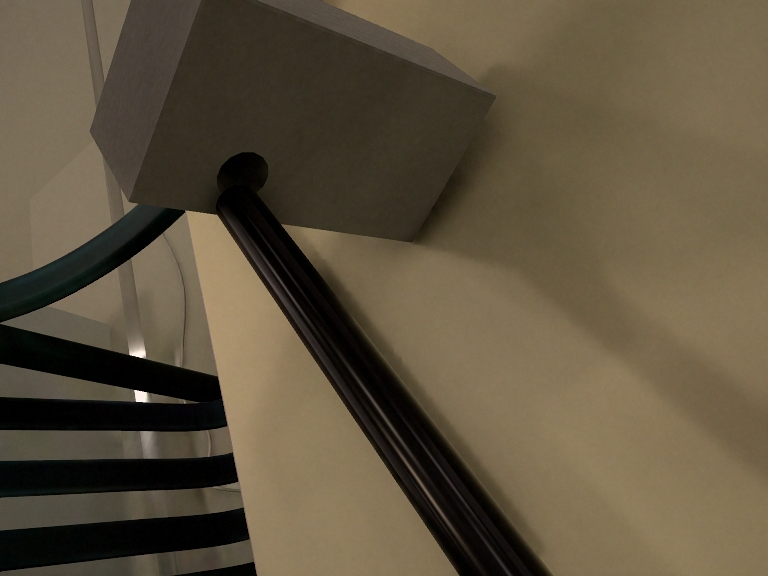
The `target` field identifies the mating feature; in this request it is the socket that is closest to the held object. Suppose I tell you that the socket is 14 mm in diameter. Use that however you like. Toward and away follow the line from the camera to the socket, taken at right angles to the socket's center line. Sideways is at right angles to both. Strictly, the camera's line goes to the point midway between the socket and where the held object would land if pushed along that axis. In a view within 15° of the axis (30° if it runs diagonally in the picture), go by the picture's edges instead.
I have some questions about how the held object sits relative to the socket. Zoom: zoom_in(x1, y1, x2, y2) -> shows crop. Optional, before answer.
zoom_in(140, 110, 370, 340)
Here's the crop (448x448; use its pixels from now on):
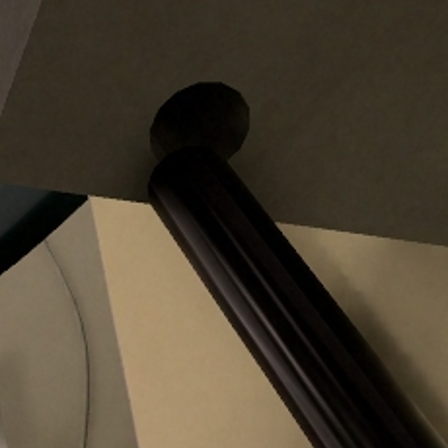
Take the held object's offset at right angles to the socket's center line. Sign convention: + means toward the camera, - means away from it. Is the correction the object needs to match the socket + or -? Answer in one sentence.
The correction is +.
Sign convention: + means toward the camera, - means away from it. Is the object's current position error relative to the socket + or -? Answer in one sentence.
The error is -.
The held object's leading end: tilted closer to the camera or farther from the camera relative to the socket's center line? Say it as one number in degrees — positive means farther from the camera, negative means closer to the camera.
+4
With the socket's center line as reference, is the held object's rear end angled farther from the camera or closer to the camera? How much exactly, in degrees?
closer, 4 degrees
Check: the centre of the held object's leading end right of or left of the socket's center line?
left
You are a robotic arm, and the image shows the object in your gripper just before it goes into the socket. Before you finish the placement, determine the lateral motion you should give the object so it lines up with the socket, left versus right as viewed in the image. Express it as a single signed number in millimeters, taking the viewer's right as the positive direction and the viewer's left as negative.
+5.4 mm
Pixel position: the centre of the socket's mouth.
(200,129)
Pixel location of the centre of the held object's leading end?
(189,184)
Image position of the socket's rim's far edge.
(225,163)
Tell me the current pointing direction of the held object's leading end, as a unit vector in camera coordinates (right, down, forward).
[-0.50, -0.57, 0.65]
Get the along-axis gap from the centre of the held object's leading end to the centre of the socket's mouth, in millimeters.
0.9 mm
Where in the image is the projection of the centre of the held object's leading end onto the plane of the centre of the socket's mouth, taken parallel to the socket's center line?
(187,180)
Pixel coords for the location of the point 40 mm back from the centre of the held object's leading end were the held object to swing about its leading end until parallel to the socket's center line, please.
(327,375)
